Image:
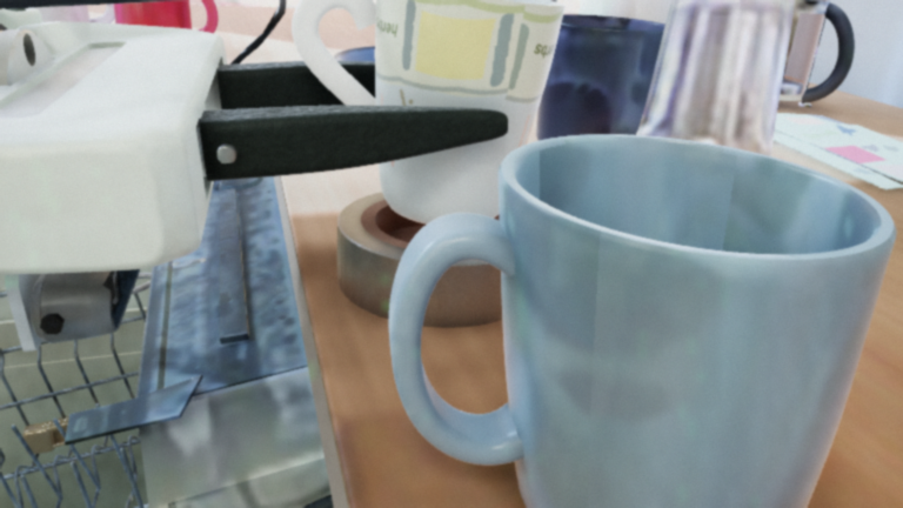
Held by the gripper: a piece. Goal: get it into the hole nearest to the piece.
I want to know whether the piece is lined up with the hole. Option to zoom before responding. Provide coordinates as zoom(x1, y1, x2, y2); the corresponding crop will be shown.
zoom(220, 0, 610, 390)
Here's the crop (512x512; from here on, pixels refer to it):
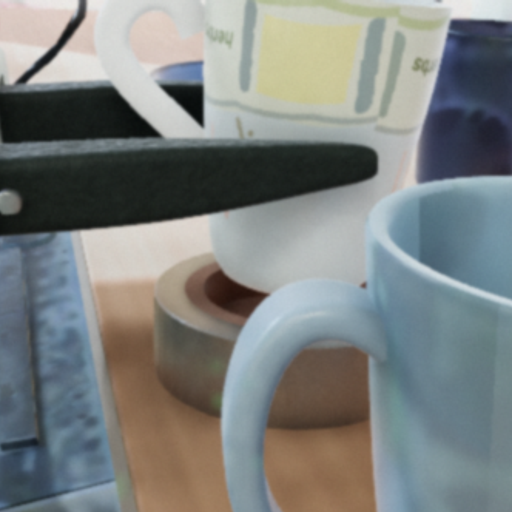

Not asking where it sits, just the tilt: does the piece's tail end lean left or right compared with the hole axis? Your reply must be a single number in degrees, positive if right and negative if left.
4

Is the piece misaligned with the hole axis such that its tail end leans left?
no
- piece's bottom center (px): (290, 272)
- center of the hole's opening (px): (290, 289)
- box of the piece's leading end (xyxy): [218, 248, 362, 300]
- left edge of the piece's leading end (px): (218, 263)
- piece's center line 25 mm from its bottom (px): (301, 198)
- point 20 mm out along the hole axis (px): (294, 231)
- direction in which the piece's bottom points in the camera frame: [-0.14, 0.91, 0.39]
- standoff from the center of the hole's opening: 5.8 mm
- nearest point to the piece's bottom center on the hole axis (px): (291, 273)
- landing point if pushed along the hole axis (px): (289, 289)
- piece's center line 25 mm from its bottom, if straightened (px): (295, 198)
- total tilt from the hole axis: 4 degrees
